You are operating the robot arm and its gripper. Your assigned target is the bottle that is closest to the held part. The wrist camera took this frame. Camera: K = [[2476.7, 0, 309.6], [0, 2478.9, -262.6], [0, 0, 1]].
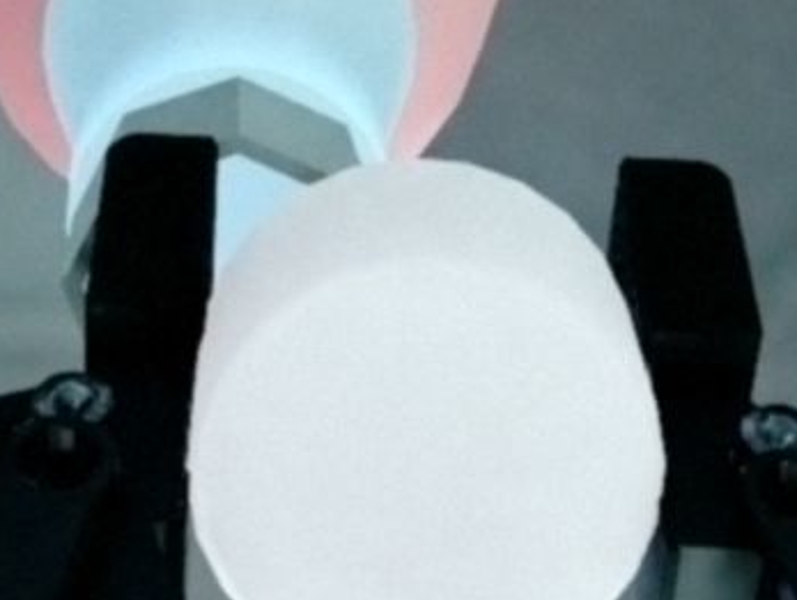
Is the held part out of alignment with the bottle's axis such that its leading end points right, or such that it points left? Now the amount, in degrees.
Right, 1.7°
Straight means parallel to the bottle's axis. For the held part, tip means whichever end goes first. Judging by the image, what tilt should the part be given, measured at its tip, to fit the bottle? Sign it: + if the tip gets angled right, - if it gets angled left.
-1.7°
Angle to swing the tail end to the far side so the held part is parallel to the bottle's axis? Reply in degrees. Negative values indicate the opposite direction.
1.3
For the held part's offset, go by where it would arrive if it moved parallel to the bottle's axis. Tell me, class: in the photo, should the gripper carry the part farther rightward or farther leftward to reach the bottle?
It should carry it farther leftward.
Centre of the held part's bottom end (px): (415, 366)
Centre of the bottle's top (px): (228, 293)
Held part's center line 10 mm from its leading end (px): (422, 433)
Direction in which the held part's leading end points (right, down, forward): [0.00, -0.19, 0.98]
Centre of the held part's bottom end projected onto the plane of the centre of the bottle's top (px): (401, 274)
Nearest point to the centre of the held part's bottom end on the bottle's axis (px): (228, 386)
